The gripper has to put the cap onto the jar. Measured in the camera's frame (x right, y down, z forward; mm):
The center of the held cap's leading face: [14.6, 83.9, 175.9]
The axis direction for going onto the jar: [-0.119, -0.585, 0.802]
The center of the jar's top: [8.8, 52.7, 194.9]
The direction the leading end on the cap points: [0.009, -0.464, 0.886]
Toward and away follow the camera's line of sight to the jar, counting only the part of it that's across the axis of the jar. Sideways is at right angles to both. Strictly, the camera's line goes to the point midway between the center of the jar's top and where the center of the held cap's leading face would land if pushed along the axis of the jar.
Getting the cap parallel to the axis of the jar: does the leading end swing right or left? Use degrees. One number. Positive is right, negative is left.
-5.9

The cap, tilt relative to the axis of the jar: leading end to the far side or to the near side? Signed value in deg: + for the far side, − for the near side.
9.5

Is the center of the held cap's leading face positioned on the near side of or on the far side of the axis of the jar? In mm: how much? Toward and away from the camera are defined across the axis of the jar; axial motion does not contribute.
14 mm to the far side
